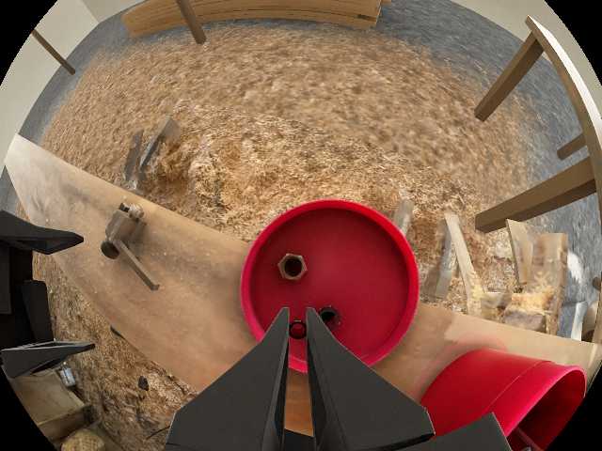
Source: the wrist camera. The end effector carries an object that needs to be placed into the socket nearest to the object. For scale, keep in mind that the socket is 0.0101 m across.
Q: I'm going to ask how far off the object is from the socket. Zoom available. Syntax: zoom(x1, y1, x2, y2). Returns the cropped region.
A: zoom(260, 250, 380, 370)
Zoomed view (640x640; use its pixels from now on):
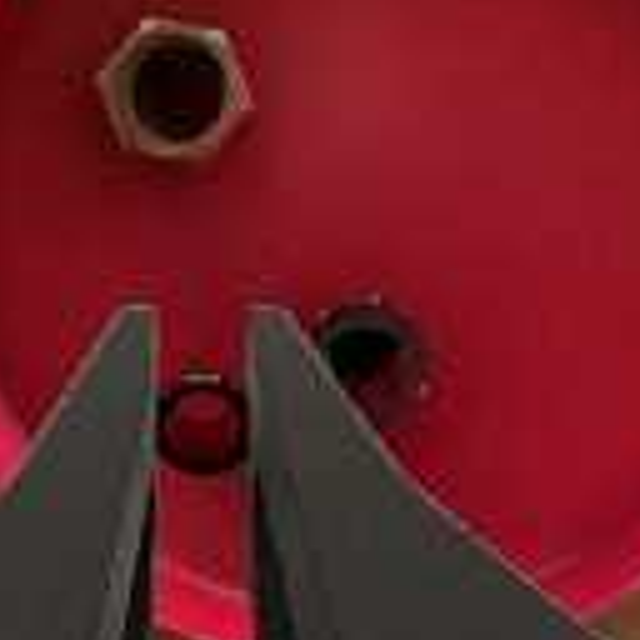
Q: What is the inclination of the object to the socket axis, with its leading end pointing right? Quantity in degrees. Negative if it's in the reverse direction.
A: -6
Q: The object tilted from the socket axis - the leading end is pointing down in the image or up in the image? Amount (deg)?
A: Up, 1°
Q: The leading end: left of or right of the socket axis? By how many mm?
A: Left, 17.3 mm
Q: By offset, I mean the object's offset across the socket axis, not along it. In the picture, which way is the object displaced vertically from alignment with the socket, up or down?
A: Up
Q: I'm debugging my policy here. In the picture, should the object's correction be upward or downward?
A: Downward
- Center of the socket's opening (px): (366, 369)
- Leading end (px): (201, 390)
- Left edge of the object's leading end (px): (153, 390)
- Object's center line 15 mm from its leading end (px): (203, 427)
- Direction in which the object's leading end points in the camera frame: [-0.02, 0.20, 0.98]
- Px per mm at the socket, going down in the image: 8.3
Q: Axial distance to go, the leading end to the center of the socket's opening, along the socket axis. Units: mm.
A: Hard to tell from nearly end-on: about 10 to 26 mm. A side view would settle it.
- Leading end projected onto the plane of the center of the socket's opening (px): (216, 355)
